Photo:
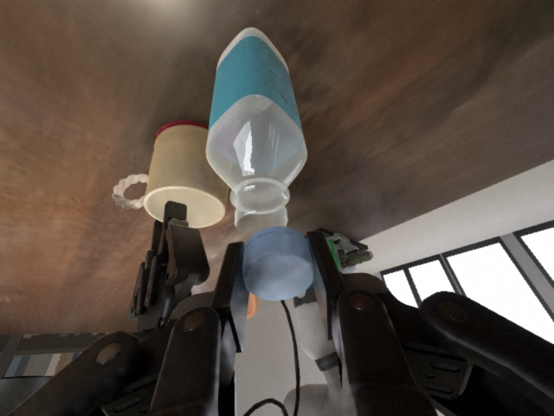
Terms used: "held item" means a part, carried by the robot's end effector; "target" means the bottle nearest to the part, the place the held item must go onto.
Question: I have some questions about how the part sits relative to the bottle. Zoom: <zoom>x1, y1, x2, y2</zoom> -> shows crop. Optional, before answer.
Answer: <zoom>200, 170, 340, 310</zoom>
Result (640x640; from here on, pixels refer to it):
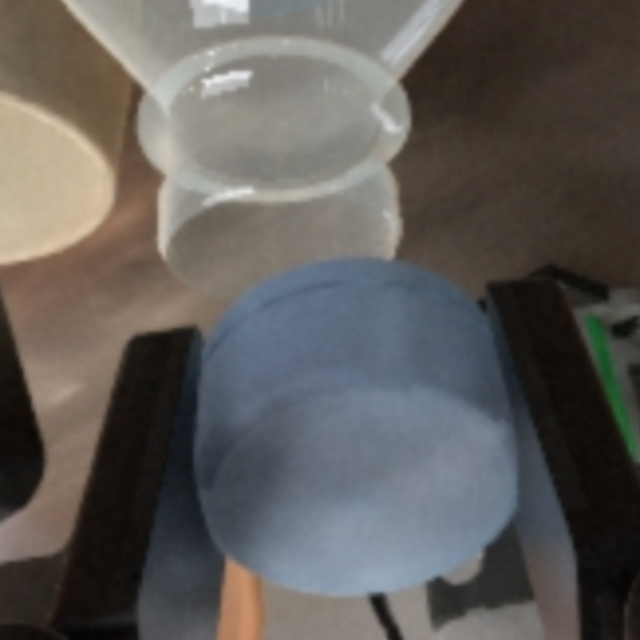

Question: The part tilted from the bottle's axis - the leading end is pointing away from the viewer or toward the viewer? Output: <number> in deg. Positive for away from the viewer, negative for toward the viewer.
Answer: 24

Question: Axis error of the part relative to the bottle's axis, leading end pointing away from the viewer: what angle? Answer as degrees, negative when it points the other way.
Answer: 24

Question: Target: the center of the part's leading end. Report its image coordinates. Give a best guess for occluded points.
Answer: [350, 374]

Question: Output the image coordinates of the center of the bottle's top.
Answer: [281, 248]

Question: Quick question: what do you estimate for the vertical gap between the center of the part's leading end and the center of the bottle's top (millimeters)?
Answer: 15

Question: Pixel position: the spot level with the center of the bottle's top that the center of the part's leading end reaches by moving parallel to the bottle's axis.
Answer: [338, 244]

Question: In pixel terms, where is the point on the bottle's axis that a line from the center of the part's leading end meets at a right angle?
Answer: [288, 379]
